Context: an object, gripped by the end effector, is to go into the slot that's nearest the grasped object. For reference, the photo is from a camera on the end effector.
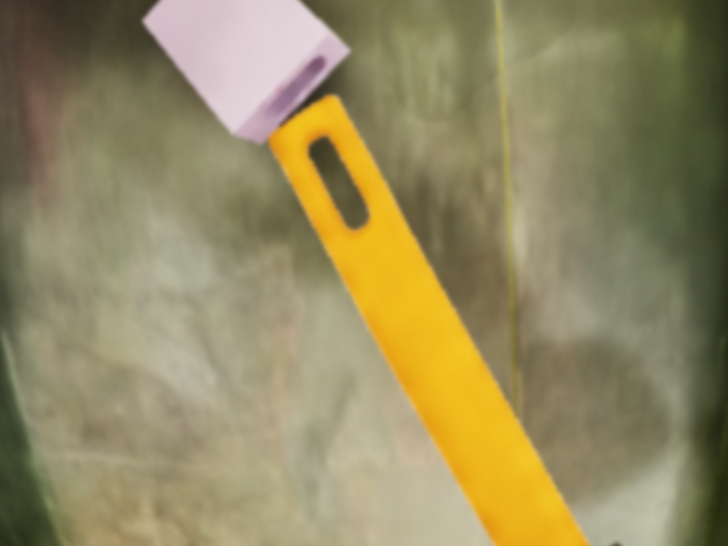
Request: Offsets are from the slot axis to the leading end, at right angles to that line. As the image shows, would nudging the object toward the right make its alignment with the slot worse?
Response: No
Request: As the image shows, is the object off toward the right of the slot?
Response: No
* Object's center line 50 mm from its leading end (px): (394, 289)
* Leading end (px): (299, 114)
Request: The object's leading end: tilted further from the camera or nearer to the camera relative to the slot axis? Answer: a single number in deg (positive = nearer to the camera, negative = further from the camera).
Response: 5
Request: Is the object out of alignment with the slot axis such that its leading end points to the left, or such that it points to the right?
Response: Right
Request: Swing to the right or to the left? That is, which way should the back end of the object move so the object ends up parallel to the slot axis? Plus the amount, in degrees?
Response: Right, 13°
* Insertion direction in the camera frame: [-0.66, -0.69, 0.30]
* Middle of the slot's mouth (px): (295, 87)
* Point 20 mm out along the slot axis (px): (343, 139)
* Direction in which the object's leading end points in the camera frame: [-0.49, -0.84, 0.22]
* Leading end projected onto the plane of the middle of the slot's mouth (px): (283, 96)
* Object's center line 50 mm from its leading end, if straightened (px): (431, 259)
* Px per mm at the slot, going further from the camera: 1.9
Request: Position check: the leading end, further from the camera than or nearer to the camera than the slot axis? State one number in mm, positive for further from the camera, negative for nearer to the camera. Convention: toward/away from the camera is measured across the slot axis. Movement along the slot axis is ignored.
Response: -0.9
